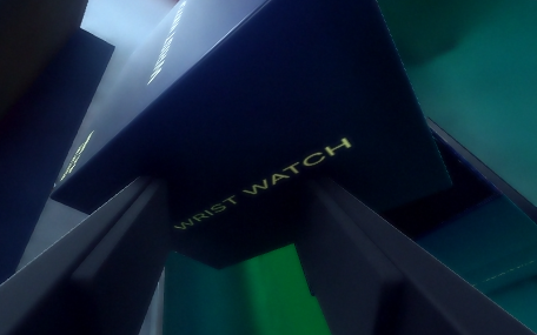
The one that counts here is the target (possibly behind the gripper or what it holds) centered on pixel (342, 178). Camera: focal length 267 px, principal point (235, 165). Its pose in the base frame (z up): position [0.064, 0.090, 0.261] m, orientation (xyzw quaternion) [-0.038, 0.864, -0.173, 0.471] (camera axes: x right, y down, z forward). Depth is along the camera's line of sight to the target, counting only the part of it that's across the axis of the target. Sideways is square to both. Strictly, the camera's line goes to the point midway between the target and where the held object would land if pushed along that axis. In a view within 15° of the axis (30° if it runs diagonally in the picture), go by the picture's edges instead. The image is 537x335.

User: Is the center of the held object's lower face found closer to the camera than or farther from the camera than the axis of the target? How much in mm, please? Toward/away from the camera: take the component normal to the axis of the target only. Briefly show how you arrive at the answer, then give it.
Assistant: Leading end at (291, 150), target at (342, 178)
Gap along the axis ≈ 34.5 mm
Pushed straight on, it lands at (335, 173)
Its miss has a component of 8.7 px farther from the camera
Scale that way ≈ 1.51 px/mm
Offset = 8.7 / 1.51 = 5.8 mm
Final answer: 5.8 mm farther
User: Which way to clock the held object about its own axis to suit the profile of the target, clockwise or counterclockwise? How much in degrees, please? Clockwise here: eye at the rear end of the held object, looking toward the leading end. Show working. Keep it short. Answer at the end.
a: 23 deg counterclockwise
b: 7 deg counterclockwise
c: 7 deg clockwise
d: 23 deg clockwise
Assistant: Across its leading end, its midline runs from (221, 189) to (389, 96)
Matched to the target, that would run from (221, 197) to (383, 89)
So it's rolled about 7° clockwise
Final answer: b
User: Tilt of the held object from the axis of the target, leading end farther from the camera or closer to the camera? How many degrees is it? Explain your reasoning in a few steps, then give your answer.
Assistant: If it were straight, the held object would be seen about 51° from end-on
It's seen about 49° from end-on
Its rear end leans 51 - 49 = 2° closer to the camera, so its leading end points farther from the camera
Final answer: 2 deg farther
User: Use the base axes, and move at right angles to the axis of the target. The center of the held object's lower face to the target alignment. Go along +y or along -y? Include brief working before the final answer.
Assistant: Move down in the image ≈ 0.4 mm, along [0.46, 0.89, 0.00]
Move farther from the camera ≈ -5.7 mm, along [0.89, -0.46, 0.00]
y: 0.4 × 0.89 + -5.7 × -0.46 = 3.0 mm
Final answer: +y
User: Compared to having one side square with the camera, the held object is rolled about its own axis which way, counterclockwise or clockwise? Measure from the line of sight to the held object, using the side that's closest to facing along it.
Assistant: clockwise
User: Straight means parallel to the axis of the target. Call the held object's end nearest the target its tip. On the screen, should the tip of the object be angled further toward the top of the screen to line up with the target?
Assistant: Yes
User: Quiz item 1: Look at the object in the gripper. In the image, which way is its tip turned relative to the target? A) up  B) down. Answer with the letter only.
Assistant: B
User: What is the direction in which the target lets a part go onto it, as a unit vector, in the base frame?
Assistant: [0.00, 0.00, -1.00]
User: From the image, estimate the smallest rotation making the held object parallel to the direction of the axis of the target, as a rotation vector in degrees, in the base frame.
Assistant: [-11, 9, 0]
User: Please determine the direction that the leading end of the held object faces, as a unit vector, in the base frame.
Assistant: [0.15, 0.18, -0.97]
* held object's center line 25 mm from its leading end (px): (260, 119)
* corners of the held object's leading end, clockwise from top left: (223, 135), (354, 46), (454, 187), (218, 271)
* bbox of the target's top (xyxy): [268, 72, 506, 297]
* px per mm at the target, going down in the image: 1.9
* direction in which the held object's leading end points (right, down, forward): [0.65, 0.51, 0.56]
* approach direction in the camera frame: [0.80, 0.33, 0.50]
